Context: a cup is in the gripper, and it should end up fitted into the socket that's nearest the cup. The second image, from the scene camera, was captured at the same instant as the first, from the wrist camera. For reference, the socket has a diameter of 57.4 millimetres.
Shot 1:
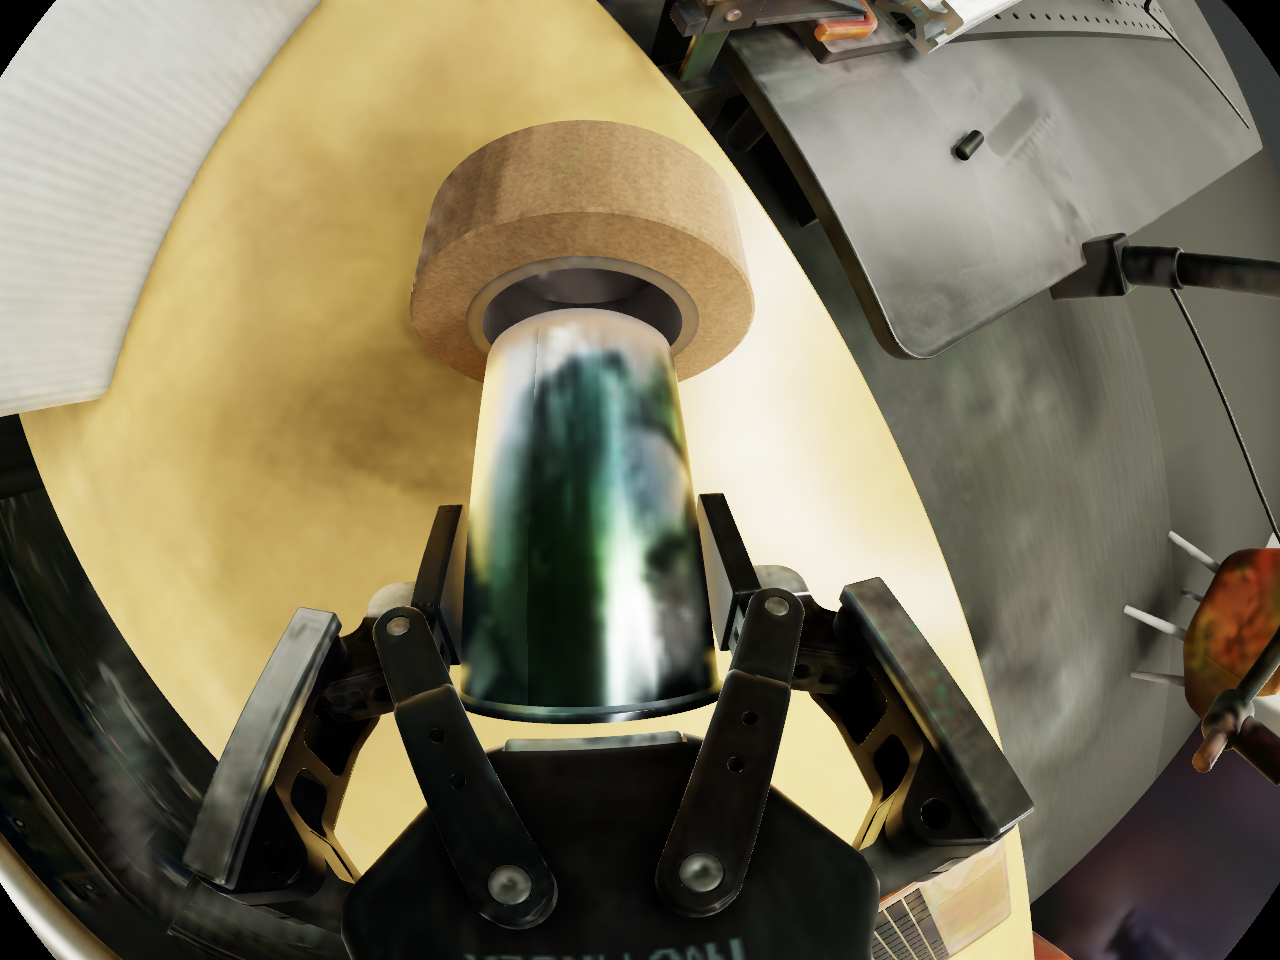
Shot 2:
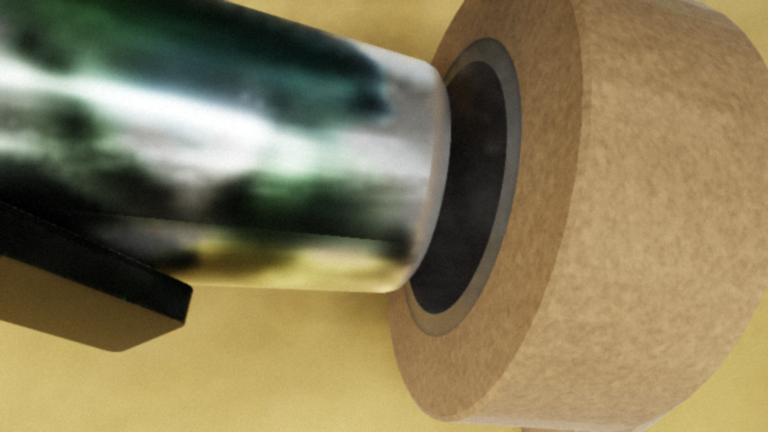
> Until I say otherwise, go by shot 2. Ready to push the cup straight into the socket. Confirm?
Yes. It's lined up and straight, so push it straight in.
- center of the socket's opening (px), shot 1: [582, 329]
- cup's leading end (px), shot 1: [580, 351]
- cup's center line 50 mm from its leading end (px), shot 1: [582, 529]
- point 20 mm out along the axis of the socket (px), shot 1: [581, 392]
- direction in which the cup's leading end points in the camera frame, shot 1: [-0.05, -0.97, 0.25]
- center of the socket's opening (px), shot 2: [444, 188]
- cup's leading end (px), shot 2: [414, 181]
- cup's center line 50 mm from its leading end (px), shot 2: [182, 141]
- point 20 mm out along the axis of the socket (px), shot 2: [360, 172]
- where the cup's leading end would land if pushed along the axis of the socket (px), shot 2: [444, 186]
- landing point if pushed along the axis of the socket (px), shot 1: [580, 329]
